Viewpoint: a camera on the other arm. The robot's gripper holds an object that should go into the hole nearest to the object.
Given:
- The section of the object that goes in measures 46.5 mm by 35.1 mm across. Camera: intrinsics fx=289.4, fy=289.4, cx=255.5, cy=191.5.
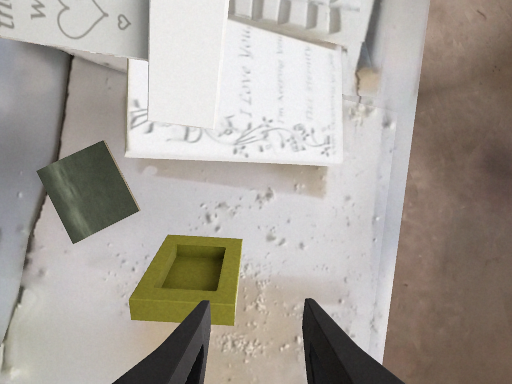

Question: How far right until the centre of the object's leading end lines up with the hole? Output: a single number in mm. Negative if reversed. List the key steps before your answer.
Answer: Leading end at [186, 120], hole at [193, 265]
Gap along the axis ≈ 102.6 mm
Pushed straight in, it lands at [190, 263]
Its miss has a component of 2.8 px left
Scale that way ≈ 1.41 px/mm
Offset = 2.8 / 1.41 = 2.0 mm
=> +2.0

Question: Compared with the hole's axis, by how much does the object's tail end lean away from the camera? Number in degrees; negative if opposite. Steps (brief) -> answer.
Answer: If it were straight, the object would be seen about 82° from end-on
It's seen about 82° from end-on
Its tail end leans 82 - 82 = 0°
=> 0

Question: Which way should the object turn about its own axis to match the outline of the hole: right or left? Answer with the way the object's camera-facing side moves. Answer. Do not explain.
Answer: left

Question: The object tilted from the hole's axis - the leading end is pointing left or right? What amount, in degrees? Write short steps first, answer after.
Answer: Leading end at [186, 120]
50 mm back along its center line: [192, 27]
If it were straight, that would be at [184, 26]
The difference has a component of 8.7 px right
At about 1.9 px/mm, that's 8.7 / 1.9 = 4.6 mm
Its tail end leans asin(4.6 / 50) = 5° that way, so its leading end points left
=> 5 degrees left

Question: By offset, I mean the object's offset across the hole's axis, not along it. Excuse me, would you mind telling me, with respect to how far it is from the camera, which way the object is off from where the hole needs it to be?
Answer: Too far from the camera
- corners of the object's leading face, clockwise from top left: [146, 121], [164, 112], [217, 119], [214, 130]
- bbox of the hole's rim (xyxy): [153, 244, 226, 291]
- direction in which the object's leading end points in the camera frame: [-0.15, 0.93, 0.34]
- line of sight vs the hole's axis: 55 degrees
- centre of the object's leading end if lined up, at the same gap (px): [190, 121]
